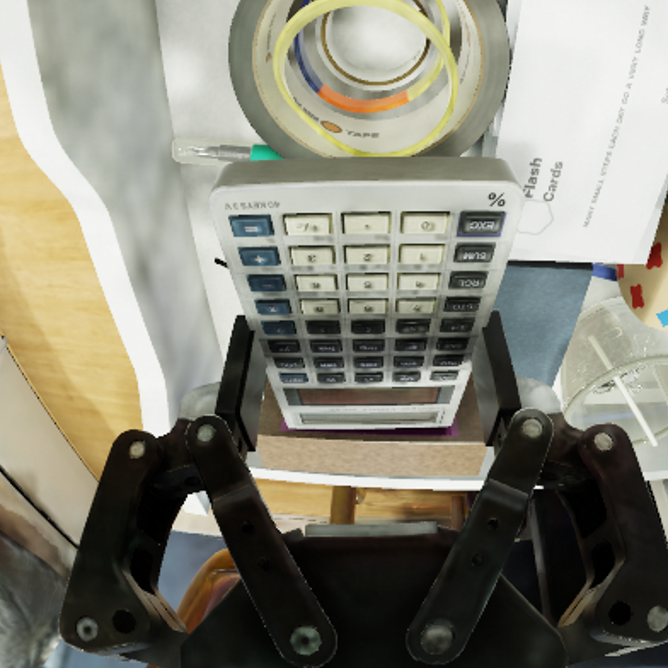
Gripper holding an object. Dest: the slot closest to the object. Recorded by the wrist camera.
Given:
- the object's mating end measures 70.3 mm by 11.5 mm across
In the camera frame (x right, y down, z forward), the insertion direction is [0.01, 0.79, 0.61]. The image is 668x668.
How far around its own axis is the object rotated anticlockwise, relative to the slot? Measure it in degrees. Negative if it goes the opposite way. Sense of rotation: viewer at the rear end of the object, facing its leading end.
3
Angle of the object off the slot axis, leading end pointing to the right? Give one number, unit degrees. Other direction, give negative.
0
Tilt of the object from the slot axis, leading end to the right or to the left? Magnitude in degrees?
0°
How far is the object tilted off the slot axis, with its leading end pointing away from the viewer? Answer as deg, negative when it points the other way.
15
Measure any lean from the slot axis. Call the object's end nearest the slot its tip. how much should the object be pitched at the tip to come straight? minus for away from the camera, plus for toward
+15°
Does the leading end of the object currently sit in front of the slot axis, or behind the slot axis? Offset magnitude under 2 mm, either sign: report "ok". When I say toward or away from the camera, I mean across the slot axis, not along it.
ok
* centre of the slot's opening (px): (369, 422)
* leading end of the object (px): (369, 417)
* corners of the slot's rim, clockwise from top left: (292, 407), (449, 413), (451, 435), (287, 429)
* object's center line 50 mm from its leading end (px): (368, 361)
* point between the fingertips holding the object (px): (368, 314)
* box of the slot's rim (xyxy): [287, 407, 451, 435]
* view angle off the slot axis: 37°
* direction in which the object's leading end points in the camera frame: [0.02, 0.61, 0.79]
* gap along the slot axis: 4 mm
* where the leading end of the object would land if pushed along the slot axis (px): (369, 422)
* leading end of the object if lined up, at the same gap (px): (369, 417)
